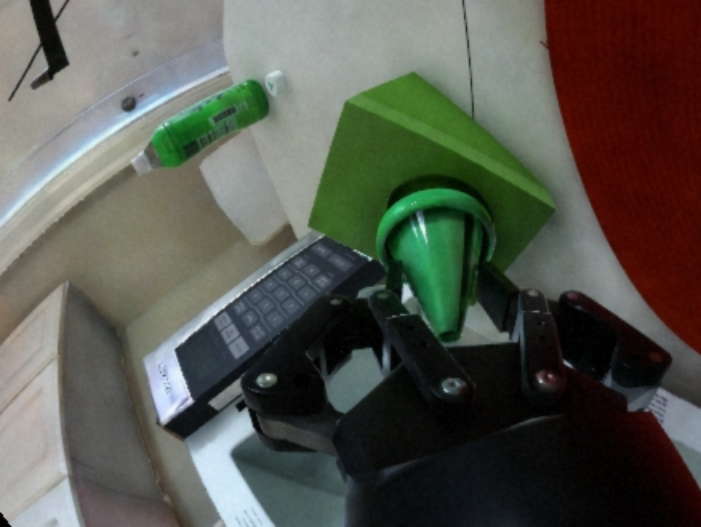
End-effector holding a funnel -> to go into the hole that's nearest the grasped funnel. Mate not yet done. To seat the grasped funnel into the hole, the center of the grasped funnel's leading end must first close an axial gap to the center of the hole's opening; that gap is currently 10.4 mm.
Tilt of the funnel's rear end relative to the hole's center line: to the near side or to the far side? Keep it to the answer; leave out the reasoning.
Far side
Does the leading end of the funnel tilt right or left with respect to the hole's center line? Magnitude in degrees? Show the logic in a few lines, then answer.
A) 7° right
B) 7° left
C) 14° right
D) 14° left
Leading end at (435, 238)
50 mm back along its center line: (445, 304)
If it were straight, that would be at (420, 297)
The difference has a component of 25.6 px right
At about 2.05 px/mm, that's 25.6 / 2.05 = 12.5 mm
Its rear end leans asin(12.5 / 50) = 14° that way, so its leading end points left
So: D
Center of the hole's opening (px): (436, 226)
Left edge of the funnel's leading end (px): (377, 233)
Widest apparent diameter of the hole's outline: 112 px
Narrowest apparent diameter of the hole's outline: 94 px
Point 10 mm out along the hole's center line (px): (434, 235)
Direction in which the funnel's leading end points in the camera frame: [0.04, -0.64, 0.76]
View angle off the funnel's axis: 41°
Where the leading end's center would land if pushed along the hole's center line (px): (437, 228)
